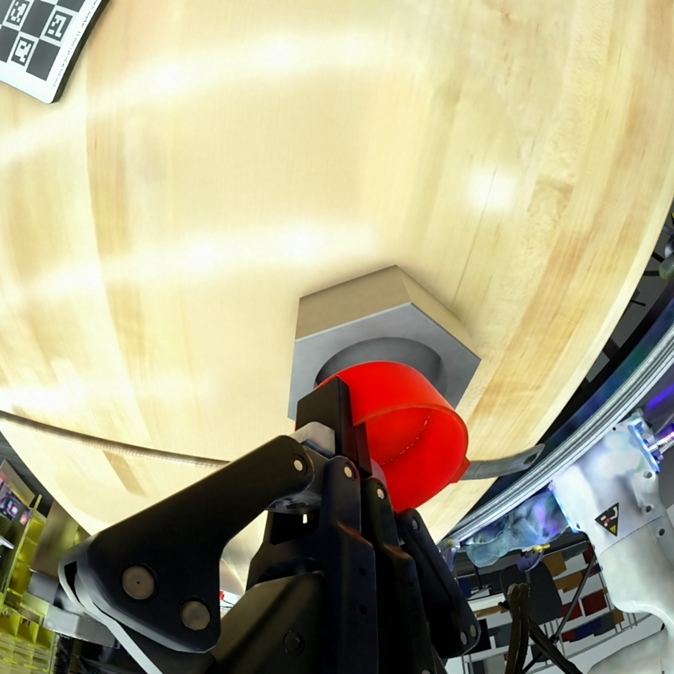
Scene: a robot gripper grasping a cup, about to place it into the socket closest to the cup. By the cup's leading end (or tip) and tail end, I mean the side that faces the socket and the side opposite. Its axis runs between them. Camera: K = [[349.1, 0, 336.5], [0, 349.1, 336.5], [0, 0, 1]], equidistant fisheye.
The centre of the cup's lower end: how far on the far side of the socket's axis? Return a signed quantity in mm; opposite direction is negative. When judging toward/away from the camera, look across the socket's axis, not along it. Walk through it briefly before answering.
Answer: Leading end at (365, 421), socket at (381, 392)
Gap along the axis ≈ 20.6 mm
Pushed straight in, it lands at (362, 391)
Its miss has a component of 3.6 px towards the camera
Scale that way ≈ 1.31 px/mm
Offset = 3.6 / 1.31 = 2.7 mm
=> -2.7

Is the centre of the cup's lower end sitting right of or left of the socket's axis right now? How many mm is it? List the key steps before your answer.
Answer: Leading end at (365, 421), socket at (381, 392)
Gap along the axis ≈ 20.6 mm
Pushed straight in, it lands at (362, 391)
Its miss has a component of 19.2 px left
Scale that way ≈ 1.9 px/mm
Offset = 19.2 / 1.9 = 10.1 mm
=> 10.1 mm left

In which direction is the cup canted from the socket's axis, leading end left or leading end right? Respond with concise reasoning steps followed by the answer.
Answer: Leading end at (365, 421)
30 mm back along its center line: (387, 465)
If it were straight, that would be at (371, 474)
The difference has a component of 16.6 px right
At about 2.37 px/mm, that's 16.6 / 2.37 = 7.0 mm
Its tail end leans asin(7.0 / 30) = 13° that way, so its leading end points left
=> left

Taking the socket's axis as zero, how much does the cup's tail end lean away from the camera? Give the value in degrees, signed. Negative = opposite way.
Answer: -7

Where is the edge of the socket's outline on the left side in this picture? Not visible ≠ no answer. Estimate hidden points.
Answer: (314, 401)

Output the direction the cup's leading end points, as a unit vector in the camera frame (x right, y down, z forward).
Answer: [-0.24, -0.44, 0.86]

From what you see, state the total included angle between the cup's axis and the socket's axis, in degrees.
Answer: 15
